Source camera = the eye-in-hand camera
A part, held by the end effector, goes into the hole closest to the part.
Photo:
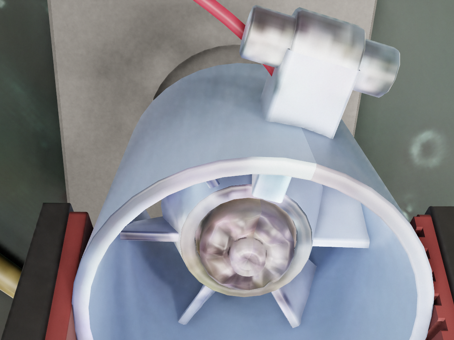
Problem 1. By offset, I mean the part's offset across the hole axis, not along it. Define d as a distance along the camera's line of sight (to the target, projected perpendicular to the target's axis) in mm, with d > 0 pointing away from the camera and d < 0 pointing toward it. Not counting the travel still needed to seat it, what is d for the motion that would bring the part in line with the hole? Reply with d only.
11

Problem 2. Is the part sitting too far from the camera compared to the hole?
No

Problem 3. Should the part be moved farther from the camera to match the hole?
Yes
